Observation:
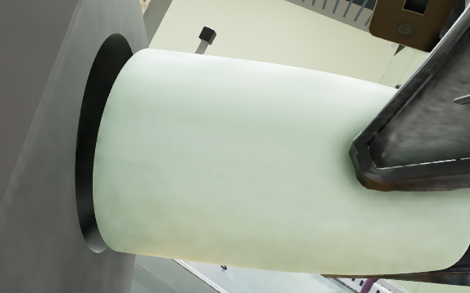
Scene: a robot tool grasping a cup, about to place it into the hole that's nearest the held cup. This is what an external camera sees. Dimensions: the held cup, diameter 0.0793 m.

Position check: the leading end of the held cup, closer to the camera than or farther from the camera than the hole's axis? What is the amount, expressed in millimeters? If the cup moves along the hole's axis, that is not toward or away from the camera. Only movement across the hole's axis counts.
Farther, 5.2 mm
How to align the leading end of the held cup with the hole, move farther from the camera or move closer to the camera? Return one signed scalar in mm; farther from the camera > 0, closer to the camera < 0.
-5.2
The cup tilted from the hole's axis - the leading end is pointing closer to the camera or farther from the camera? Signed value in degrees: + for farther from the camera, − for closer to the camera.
+10
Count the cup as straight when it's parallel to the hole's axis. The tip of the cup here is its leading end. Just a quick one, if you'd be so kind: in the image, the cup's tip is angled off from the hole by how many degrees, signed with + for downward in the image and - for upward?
-4°
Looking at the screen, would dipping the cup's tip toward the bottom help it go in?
Yes
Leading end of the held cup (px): [142, 145]
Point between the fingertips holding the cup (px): [326, 196]
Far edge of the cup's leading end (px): [170, 147]
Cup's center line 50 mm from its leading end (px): [268, 161]
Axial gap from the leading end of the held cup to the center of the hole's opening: 9.5 mm
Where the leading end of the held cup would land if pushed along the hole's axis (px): [119, 144]
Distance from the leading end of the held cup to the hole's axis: 5.8 mm
